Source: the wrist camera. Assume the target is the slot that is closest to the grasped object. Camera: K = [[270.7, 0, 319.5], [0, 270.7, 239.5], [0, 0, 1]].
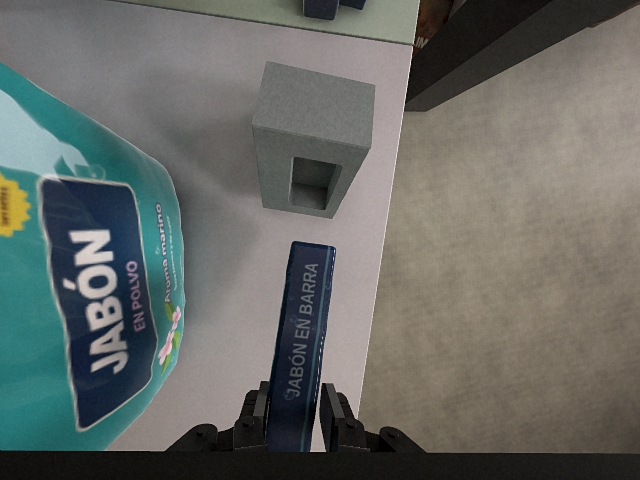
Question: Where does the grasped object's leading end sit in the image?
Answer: [310, 247]
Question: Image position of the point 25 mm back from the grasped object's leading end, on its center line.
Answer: [305, 282]
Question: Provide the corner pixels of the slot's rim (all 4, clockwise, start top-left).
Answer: [291, 155], [344, 165], [325, 210], [287, 204]
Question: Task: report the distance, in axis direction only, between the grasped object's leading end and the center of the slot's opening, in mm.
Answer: 37 mm
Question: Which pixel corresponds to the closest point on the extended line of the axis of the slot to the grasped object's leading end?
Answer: [304, 239]
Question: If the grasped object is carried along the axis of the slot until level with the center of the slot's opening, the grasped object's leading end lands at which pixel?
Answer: [316, 200]
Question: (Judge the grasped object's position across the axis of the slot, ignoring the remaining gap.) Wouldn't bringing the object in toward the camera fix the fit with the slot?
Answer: Yes
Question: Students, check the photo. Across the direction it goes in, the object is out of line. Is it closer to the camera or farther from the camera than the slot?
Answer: Farther
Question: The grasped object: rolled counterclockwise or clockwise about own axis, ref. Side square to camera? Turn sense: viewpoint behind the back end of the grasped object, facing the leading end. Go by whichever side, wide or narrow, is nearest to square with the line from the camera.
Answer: clockwise
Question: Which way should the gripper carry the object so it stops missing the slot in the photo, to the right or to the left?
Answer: It should carry it to the left.
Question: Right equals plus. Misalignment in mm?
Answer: 5 mm
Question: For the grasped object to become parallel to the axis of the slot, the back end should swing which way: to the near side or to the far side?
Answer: near side
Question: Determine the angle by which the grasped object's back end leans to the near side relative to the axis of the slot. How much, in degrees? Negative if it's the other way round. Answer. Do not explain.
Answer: -9
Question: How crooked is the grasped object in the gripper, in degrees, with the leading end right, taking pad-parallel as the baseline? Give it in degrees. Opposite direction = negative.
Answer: +4
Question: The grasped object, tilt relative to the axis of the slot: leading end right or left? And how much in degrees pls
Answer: right, 1 degree
